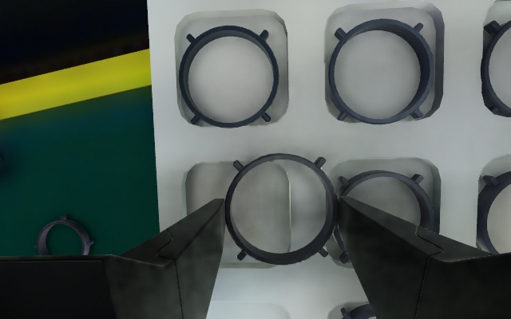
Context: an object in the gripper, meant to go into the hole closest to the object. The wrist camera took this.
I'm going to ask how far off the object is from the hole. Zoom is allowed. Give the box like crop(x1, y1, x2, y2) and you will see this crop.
crop(120, 9, 430, 319)
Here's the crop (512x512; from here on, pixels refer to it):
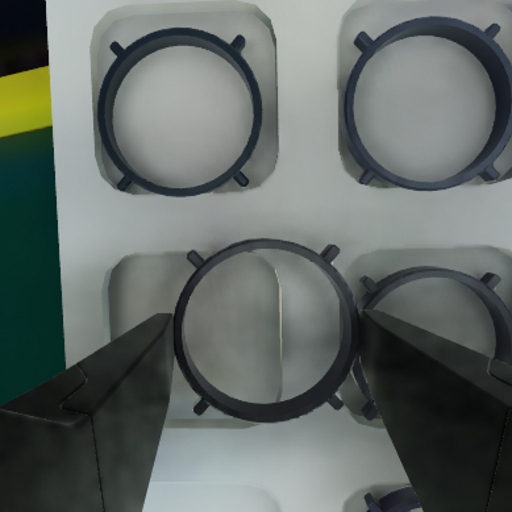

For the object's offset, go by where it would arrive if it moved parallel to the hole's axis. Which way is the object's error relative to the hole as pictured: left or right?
Right

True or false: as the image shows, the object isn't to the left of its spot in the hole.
True

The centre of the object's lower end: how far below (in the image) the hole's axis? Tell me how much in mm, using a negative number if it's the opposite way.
-7

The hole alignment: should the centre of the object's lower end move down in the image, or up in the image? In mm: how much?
Down, 7 mm

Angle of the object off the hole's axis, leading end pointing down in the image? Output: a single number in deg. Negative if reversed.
0

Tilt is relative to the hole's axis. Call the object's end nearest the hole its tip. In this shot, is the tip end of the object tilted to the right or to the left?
It's tilted to the left.

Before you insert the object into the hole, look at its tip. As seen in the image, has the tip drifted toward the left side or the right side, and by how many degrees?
The left side, 3 degrees

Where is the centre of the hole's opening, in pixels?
(191, 341)

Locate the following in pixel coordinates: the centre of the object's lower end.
(263, 326)

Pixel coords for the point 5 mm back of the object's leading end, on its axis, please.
(265, 330)

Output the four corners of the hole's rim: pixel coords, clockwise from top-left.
(99, 252), (281, 248), (283, 429), (106, 428)

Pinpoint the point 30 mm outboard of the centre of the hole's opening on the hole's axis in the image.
(175, 378)

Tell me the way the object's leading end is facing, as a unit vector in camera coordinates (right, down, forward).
[0.00, -0.06, 1.00]

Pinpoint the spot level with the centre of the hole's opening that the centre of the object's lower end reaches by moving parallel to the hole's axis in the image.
(262, 316)

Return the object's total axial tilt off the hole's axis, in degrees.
3 degrees
